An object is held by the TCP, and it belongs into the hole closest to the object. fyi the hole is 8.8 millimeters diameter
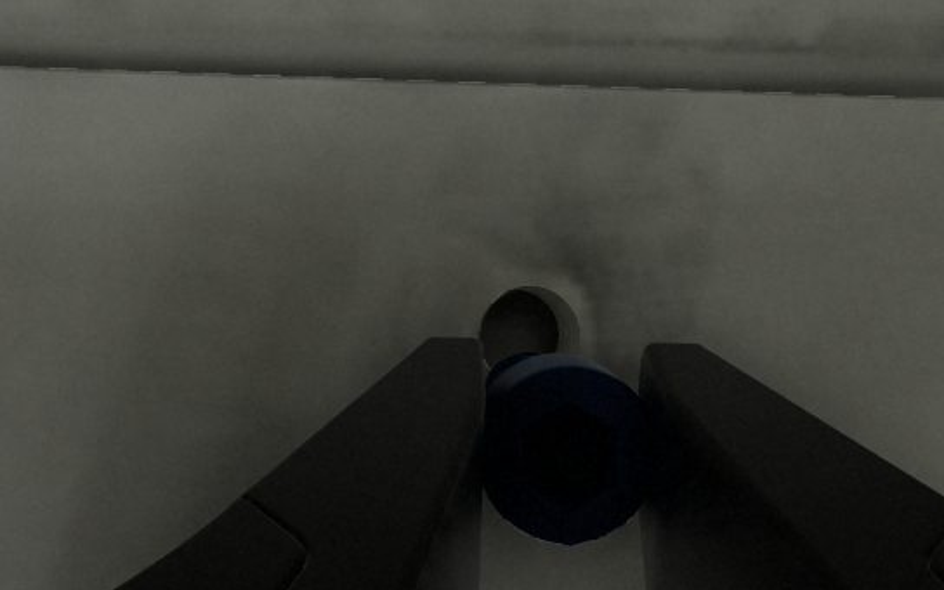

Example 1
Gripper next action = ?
Swing the object's back end 5° up in the image, pivoting on its leading end. Move the object 0.0052 m up in the image. Then guide it straight in.

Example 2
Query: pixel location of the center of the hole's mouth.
[529, 337]

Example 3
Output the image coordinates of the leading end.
[526, 397]

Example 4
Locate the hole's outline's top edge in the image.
[529, 287]

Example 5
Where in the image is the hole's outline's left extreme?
[479, 337]

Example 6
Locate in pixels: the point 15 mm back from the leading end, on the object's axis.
[547, 425]

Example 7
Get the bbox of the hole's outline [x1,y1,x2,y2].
[480, 287, 578, 386]

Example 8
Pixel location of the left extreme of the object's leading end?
[479, 397]

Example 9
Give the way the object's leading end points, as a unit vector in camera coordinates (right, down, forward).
[-0.06, -0.07, 1.00]

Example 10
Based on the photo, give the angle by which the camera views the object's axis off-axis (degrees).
10

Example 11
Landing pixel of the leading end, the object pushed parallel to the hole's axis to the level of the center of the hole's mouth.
[524, 396]

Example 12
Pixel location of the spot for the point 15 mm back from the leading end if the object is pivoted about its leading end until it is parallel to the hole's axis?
[548, 408]

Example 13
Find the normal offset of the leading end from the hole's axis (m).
0.0052
